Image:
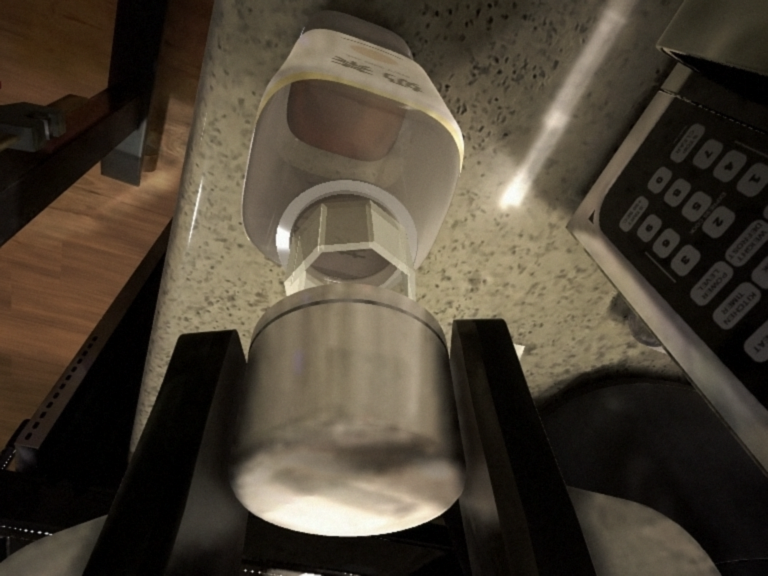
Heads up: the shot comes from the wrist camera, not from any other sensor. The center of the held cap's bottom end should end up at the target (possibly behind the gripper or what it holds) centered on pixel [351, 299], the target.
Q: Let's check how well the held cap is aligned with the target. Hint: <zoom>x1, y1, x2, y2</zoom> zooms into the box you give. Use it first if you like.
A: <zoom>130, 136, 570, 576</zoom>
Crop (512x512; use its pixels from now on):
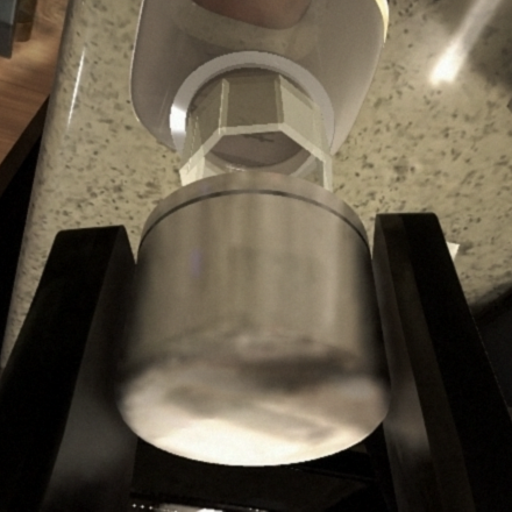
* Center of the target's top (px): (257,190)
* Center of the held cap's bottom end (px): (255,252)
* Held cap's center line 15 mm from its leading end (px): (254,351)
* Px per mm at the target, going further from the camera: 4.9
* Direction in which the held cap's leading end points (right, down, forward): [-0.04, -0.67, 0.74]
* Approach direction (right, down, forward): [-0.06, -0.56, 0.83]
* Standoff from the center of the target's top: 18 mm
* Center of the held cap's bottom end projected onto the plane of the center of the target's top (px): (255,178)
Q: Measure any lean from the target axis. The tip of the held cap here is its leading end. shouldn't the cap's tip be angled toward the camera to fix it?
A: no
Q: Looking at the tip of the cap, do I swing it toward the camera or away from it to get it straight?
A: Away
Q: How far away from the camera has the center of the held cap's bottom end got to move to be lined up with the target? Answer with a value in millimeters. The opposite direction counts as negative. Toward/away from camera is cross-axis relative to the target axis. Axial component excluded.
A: 2
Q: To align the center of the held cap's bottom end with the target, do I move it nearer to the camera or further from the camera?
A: Further
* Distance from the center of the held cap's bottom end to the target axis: 2 mm
